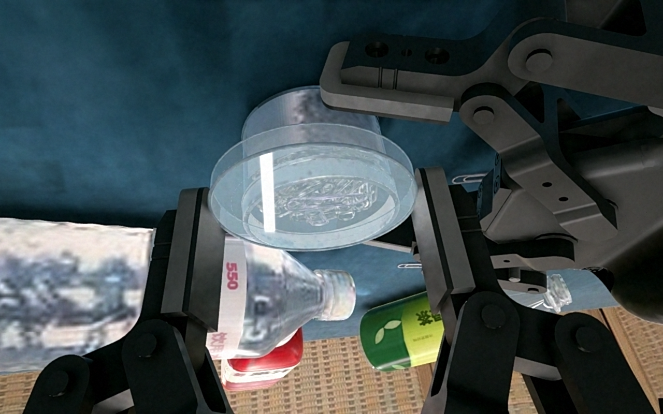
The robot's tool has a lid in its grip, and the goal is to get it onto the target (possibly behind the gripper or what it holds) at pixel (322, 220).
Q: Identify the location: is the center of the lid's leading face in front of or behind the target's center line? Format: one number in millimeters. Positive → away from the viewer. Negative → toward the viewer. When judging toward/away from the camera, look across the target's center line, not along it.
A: -25
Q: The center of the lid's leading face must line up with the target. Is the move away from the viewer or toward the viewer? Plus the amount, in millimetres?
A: 25 mm away
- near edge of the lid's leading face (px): (304, 122)
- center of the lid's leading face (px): (313, 190)
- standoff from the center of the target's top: 2 mm
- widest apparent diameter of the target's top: 157 px
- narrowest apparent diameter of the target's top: 74 px
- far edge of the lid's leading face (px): (319, 233)
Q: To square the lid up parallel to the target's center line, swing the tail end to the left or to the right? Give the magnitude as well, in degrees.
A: 3.3 degrees right
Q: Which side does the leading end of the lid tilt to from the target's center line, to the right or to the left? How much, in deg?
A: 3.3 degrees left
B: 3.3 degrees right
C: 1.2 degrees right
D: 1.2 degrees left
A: B
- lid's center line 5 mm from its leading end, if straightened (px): (315, 204)
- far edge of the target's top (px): (326, 250)
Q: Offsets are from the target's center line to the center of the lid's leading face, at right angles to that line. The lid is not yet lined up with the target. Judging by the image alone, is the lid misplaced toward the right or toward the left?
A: Toward the left
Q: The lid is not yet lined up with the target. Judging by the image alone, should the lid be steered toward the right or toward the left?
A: Toward the right
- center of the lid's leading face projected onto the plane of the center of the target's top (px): (313, 184)
